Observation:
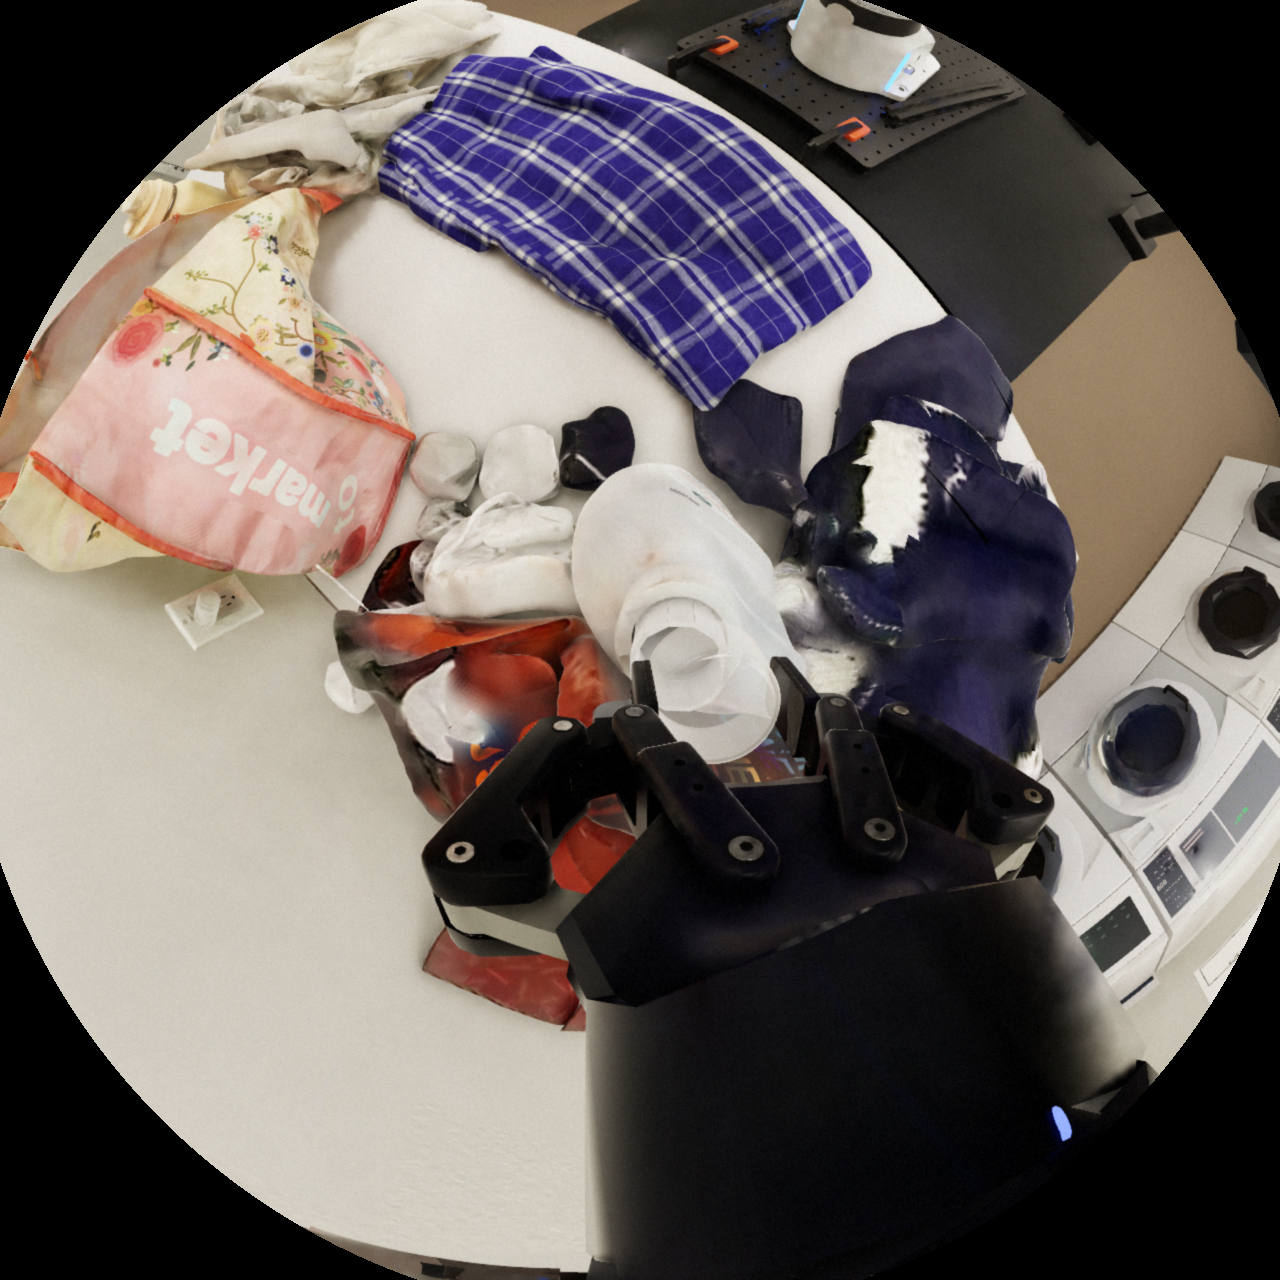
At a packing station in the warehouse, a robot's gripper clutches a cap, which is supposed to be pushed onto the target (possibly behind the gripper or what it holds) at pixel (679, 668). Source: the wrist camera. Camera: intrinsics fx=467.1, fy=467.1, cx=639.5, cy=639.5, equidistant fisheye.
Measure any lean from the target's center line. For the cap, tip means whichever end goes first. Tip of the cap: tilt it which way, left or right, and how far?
7° to the right
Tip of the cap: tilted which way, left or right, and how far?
7° to the left
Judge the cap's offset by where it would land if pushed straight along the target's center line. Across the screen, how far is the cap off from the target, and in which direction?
9.9 mm to the right
